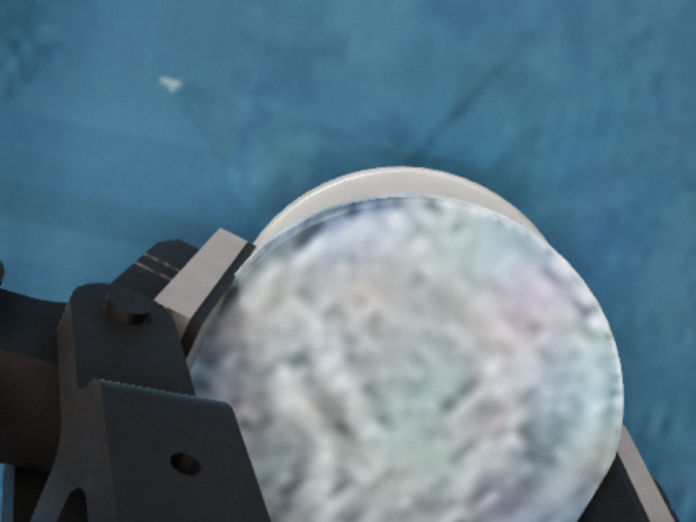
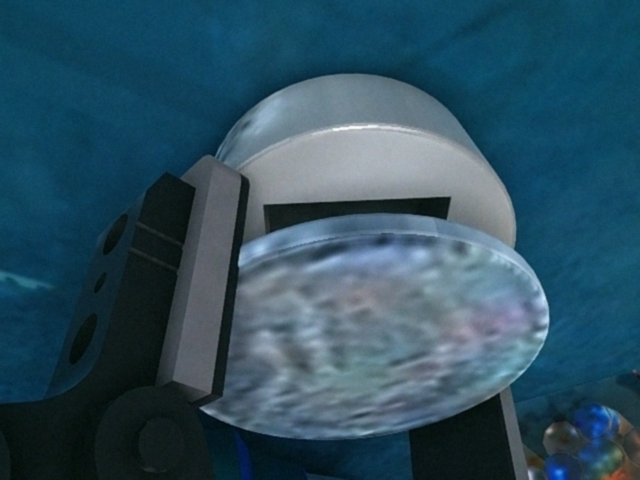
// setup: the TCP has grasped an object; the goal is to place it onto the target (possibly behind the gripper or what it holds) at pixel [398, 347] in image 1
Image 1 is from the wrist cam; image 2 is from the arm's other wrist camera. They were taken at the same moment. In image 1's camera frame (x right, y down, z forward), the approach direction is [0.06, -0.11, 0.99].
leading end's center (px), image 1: (403,401)
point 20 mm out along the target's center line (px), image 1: (400,377)
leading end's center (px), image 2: (354,339)
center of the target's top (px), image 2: (354,267)
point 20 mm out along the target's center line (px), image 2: (368,355)
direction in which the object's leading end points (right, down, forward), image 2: [-0.07, -0.74, 0.67]
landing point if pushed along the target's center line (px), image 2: (347,289)
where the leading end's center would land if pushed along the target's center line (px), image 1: (402,380)
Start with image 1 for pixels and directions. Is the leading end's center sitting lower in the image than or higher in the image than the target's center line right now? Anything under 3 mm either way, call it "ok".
lower
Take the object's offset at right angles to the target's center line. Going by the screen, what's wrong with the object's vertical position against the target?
It's low
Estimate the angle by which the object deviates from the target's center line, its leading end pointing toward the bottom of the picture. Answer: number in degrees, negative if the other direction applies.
-5.5
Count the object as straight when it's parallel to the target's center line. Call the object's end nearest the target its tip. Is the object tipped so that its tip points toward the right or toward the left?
Its tip points toward the left.
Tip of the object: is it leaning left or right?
Left.
